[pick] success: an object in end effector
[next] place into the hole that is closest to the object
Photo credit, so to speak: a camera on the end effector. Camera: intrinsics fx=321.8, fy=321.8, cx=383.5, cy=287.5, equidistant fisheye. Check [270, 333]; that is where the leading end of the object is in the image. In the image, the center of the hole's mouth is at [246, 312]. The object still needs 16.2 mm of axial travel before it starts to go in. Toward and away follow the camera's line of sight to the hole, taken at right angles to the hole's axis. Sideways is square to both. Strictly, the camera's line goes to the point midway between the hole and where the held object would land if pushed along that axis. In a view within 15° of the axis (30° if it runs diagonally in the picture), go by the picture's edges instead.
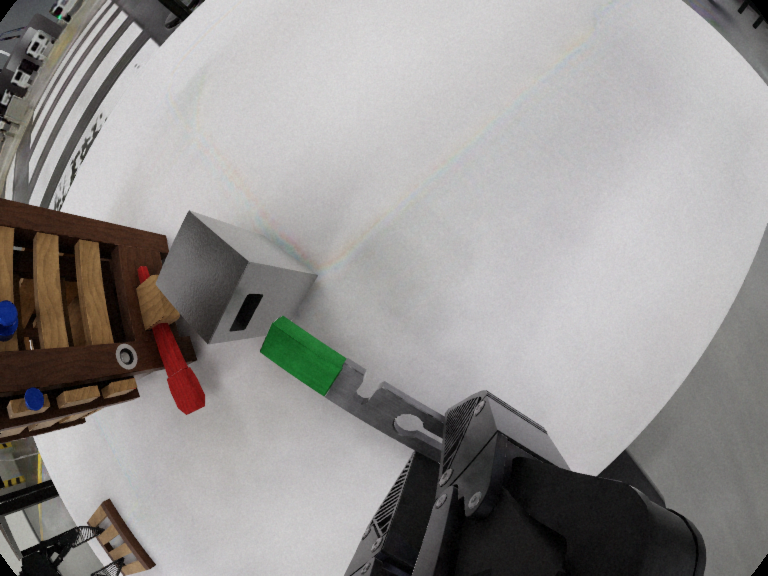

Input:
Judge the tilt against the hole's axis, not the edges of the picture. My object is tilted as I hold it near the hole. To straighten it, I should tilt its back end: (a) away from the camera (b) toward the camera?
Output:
b
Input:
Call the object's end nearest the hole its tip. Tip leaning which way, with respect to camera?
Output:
Toward the camera.
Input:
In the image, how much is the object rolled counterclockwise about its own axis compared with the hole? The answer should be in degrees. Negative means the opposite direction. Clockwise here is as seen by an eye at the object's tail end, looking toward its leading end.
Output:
15
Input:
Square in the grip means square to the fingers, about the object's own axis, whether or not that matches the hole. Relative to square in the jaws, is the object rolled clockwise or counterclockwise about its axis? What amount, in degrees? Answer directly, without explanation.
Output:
Counterclockwise, 16°
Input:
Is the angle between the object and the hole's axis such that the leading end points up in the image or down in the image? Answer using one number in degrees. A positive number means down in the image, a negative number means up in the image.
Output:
5
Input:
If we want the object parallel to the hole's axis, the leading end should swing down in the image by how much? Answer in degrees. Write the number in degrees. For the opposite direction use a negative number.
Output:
-5
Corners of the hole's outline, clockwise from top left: [248, 293], [264, 294], [245, 329], [228, 331]
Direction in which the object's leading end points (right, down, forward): [-0.84, -0.54, 0.04]
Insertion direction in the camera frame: [-0.81, -0.55, 0.21]
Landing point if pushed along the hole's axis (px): [246, 312]
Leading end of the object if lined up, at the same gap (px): [270, 334]
